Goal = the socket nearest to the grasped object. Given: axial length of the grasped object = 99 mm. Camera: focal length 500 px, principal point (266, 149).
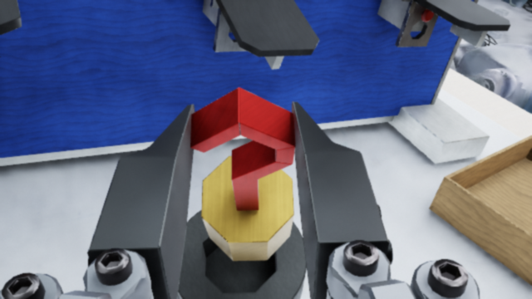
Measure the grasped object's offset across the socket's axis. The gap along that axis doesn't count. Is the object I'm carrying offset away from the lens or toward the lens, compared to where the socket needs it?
It's offset away from the lens.
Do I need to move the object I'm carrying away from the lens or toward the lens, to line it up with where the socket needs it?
I need to move it toward the lens.
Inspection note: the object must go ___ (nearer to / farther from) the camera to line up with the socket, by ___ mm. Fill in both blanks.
Nearer to, 3.3 mm
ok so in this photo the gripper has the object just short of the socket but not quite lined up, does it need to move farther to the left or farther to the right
farther to the left
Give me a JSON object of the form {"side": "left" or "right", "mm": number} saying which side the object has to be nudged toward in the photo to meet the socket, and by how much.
{"side": "left", "mm": 5.6}
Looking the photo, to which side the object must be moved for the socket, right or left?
Left
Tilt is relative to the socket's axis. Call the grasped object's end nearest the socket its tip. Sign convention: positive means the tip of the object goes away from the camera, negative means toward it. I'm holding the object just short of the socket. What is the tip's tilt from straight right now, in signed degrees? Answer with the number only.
11.5
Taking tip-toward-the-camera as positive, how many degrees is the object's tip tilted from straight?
-11.5 degrees
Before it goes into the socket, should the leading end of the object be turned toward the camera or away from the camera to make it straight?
toward
